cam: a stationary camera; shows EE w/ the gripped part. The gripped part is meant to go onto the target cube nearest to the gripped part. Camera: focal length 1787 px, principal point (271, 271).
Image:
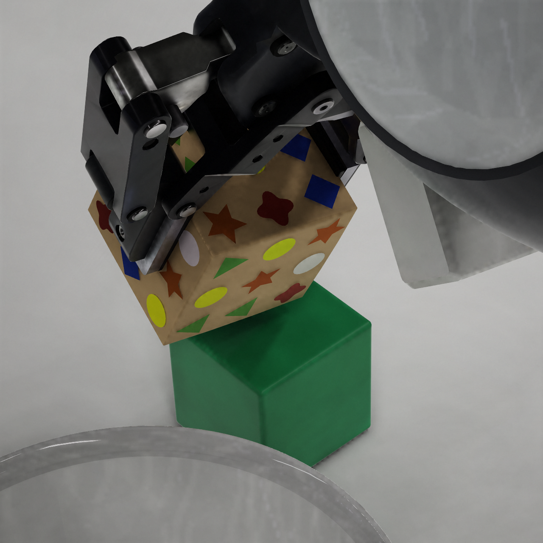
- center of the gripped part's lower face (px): (194, 257)
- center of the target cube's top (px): (268, 319)
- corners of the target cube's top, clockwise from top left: (163, 316), (275, 249), (374, 321), (260, 394)
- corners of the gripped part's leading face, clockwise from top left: (86, 213), (224, 173), (300, 300), (162, 348)
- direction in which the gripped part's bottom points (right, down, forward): [-0.32, 0.53, 0.79]
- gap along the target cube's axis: 19.7 mm
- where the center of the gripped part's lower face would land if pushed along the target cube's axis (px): (198, 301)

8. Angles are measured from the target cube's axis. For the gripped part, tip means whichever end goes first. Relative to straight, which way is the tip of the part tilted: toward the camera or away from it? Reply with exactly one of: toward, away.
away

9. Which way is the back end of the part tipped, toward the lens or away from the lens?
Toward the lens

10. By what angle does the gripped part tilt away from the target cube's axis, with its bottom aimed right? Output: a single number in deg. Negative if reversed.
-19

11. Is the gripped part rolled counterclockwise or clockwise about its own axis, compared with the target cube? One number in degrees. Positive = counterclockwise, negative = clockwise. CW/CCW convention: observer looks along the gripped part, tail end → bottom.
-9

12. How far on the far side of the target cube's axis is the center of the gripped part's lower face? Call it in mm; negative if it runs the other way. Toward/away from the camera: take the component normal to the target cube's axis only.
10.5

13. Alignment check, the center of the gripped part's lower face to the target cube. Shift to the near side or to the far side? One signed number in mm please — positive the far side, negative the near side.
-10.5
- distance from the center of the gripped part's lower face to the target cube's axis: 25.1 mm
